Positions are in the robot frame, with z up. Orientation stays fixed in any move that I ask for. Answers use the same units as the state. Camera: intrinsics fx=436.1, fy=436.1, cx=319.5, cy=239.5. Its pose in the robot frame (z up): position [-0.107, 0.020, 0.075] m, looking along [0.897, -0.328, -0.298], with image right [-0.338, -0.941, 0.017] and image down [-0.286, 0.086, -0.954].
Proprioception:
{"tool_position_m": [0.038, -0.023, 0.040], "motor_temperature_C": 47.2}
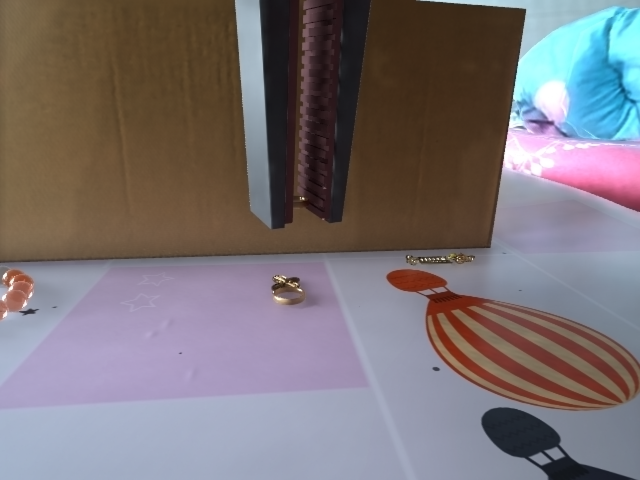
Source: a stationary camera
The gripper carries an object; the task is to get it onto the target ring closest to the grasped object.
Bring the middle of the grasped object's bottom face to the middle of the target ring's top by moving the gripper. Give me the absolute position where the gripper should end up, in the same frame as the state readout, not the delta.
[0.036, -0.021, 0.007]
